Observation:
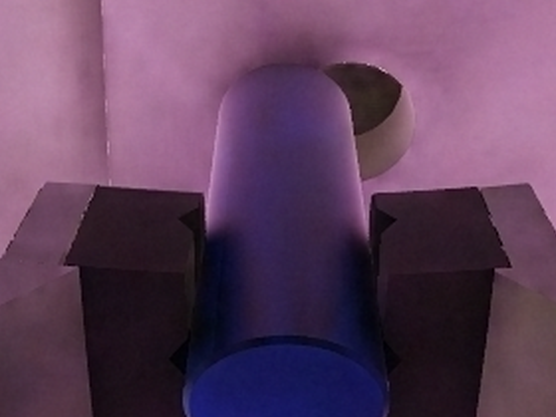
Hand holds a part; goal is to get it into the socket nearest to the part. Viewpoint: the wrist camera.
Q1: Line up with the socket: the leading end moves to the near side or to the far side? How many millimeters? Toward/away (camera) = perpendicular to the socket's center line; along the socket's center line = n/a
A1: far side, 2.2 mm

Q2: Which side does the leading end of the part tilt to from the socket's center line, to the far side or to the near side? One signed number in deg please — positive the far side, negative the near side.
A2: -4.7

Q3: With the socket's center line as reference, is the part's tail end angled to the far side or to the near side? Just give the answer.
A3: far side

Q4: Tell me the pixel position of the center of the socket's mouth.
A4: (347, 124)

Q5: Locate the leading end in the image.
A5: (284, 118)

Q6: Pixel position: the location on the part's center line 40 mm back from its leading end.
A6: (285, 335)

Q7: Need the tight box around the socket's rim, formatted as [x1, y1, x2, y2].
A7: [280, 63, 415, 182]

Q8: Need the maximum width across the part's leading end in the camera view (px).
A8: 132 px

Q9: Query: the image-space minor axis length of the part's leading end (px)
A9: 110 px

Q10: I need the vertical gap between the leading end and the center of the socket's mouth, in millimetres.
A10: 1.4 mm

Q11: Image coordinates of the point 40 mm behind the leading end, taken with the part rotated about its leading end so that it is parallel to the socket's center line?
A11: (282, 307)

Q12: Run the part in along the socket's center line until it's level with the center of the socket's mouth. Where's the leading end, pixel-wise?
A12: (285, 113)

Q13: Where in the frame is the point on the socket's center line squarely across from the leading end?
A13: (348, 129)

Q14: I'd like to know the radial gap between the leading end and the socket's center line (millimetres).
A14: 7.9 mm
